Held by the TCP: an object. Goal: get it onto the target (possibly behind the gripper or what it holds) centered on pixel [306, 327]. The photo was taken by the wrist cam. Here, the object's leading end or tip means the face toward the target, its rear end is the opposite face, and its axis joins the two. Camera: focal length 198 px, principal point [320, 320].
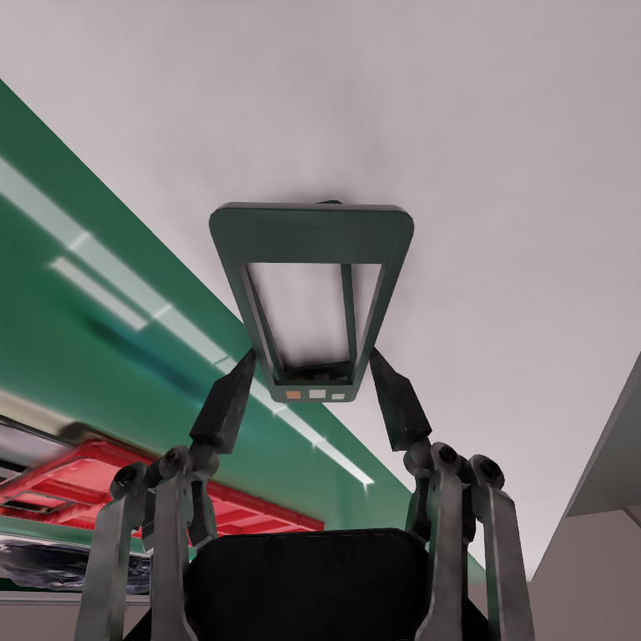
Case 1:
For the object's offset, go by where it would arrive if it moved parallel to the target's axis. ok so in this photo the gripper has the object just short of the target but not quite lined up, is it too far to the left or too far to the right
too far to the right
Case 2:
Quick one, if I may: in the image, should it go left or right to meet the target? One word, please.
left
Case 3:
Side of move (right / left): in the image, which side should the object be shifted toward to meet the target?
Left
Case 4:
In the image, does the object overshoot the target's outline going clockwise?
Yes.
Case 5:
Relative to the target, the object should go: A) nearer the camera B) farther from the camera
B
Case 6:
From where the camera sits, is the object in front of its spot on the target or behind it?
in front
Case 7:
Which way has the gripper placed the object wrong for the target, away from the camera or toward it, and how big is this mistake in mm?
Toward the camera, 6.2 mm.
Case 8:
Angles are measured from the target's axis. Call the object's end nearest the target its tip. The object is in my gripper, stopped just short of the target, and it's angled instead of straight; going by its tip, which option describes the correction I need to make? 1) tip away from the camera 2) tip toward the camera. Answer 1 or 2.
1
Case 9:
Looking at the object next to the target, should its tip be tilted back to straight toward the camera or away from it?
Its tip should be tilted back away from the camera.
